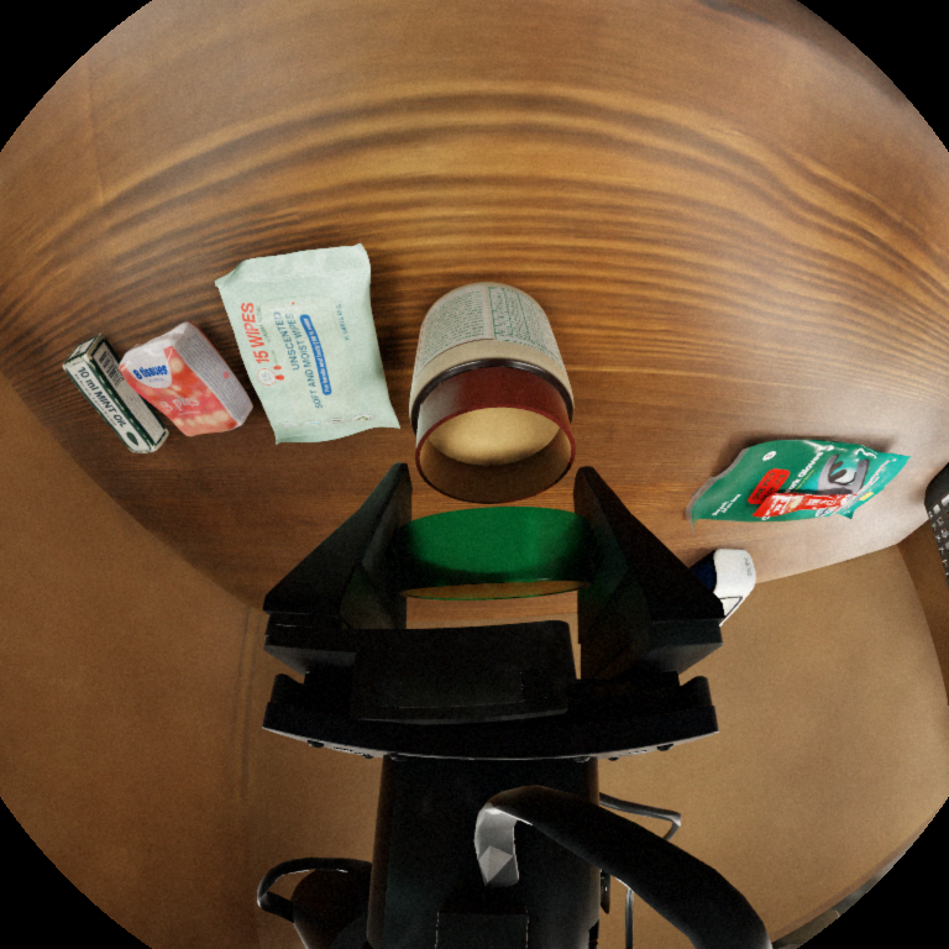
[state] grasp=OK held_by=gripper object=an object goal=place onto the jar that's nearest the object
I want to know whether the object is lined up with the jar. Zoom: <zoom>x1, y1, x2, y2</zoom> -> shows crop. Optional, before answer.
<zoom>260, 260, 600, 600</zoom>
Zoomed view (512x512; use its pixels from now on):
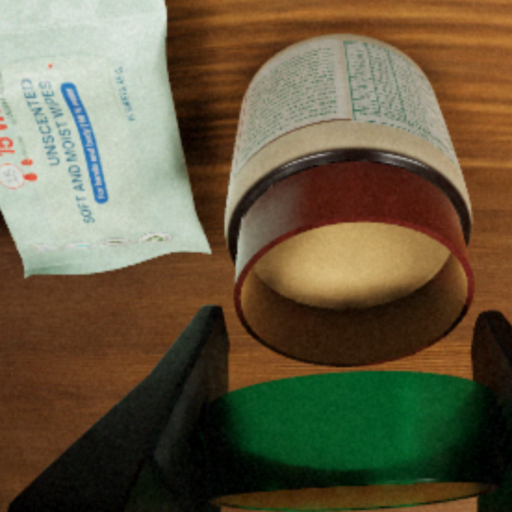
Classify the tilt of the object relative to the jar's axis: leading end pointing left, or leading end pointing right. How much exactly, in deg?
Right, 1°
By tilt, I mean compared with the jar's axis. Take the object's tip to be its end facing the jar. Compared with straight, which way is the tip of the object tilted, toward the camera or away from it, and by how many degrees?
Toward the camera, 14°
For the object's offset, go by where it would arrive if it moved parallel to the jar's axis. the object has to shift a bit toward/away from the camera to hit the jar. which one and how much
toward, 8.5 mm
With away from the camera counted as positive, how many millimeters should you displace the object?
-8.5 mm
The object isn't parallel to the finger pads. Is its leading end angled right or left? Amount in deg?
Left, 3°
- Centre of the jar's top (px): (355, 304)
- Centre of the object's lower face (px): (351, 413)
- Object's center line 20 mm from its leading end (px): (355, 499)
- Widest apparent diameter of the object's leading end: 289 px
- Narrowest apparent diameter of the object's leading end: 69 px
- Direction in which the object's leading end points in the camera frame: [-0.03, -0.93, 0.38]
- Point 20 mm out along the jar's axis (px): (361, 374)
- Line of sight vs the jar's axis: 53°
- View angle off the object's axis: 77°
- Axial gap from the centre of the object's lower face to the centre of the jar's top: 25.3 mm
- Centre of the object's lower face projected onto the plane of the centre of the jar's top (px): (345, 325)
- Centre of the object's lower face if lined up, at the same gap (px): (362, 395)
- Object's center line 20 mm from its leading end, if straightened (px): (356, 494)
